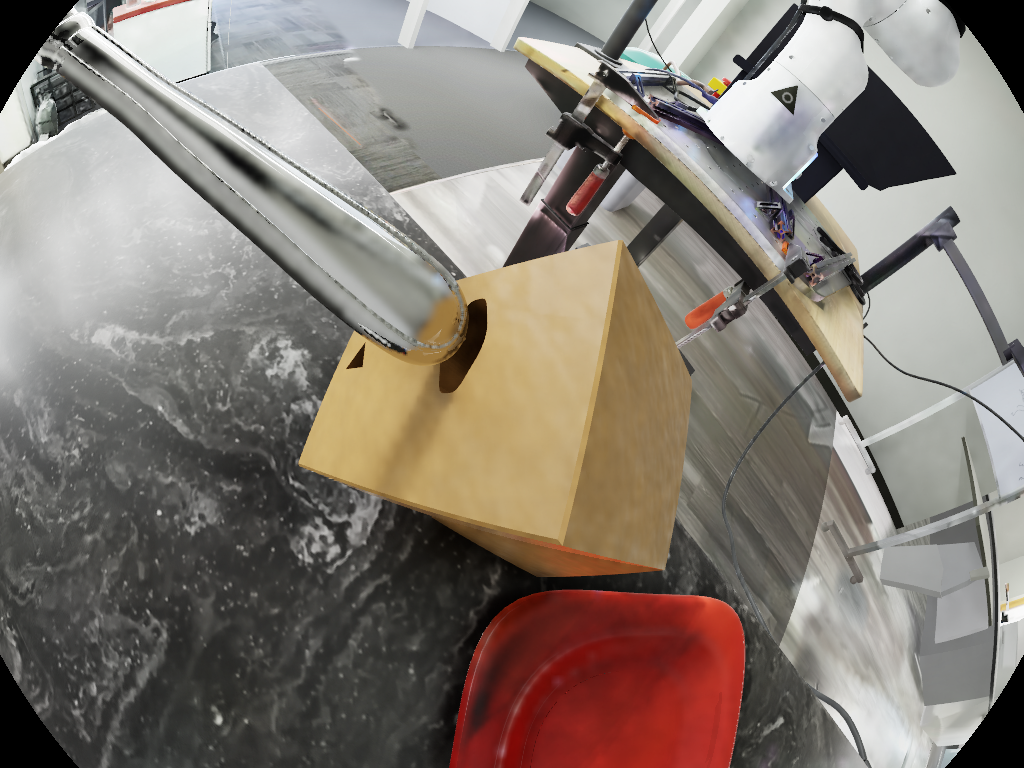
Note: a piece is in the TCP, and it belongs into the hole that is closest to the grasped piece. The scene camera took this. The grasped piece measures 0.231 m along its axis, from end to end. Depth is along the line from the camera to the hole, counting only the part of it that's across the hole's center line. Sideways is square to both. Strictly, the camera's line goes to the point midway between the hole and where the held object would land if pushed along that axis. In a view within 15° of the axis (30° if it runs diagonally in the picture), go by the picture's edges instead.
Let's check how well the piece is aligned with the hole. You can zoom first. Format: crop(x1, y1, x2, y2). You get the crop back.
crop(150, 120, 570, 540)
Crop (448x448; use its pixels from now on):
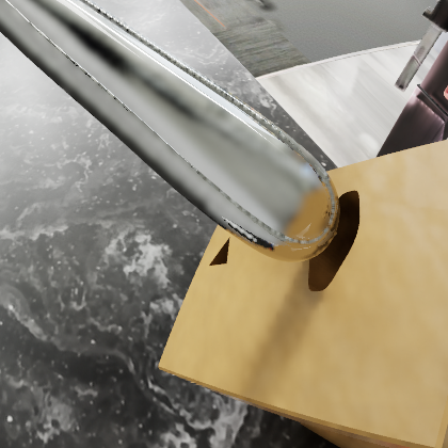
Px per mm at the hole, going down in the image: 5.2
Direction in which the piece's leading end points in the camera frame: [0.66, 0.50, 0.57]
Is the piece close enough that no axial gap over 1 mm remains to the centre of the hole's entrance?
Yes
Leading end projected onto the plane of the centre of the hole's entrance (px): (334, 237)
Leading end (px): (331, 235)
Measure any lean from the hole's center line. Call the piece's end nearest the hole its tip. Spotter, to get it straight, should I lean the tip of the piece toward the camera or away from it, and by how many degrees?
Away from the camera, 9°
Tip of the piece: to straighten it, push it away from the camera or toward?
Away
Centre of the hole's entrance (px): (334, 238)
